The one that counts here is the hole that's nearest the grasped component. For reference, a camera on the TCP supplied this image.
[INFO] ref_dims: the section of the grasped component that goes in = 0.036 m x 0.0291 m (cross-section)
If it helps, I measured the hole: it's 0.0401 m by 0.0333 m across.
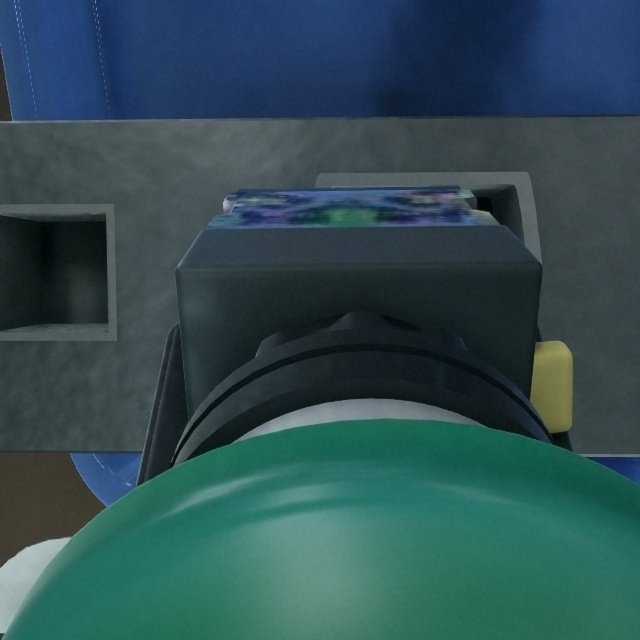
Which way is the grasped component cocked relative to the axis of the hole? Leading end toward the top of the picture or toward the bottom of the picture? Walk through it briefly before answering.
Leading end at (348, 285)
50 mm back along its center line: (362, 488)
If it were straight, that would be at (349, 297)
The difference has a component of 195.7 px toward the bottom of the picture
At about 13.03 px/mm, that's 195.7 / 13.03 = 15.0 mm
Its back end leans asin(15.0 / 50) = 17° that way, so its leading end points toward the top of the picture
Answer: Up
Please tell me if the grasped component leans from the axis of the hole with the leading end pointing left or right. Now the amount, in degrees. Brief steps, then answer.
Leading end at (348, 285)
50 mm back along its center line: (362, 488)
If it were straight, that would be at (349, 297)
The difference has a component of 14.3 px right
At about 13.16 px/mm, that's 14.3 / 13.16 = 1.1 mm
Its back end leans asin(1.1 / 50) = 1° that way, so its leading end points left
Answer: 1° left
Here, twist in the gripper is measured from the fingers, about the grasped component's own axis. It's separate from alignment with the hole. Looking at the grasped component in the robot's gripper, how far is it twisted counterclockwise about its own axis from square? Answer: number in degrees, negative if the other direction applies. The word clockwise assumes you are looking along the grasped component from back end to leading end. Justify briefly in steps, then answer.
Across its leading end, its midline runs from (226, 286) to (471, 283)
Square in the fingers, that would run from (227, 288) to (471, 281)
So it's rolled about 1° clockwise
Answer: -1
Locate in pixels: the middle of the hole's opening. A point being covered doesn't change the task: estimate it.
(422, 271)
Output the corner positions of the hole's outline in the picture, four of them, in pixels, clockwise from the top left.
(318, 185), (528, 184), (525, 357), (318, 357)
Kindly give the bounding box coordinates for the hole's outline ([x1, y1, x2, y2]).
[318, 184, 528, 357]
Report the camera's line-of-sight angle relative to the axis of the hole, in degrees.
6
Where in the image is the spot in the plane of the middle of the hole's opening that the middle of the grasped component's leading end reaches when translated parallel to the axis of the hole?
(348, 281)
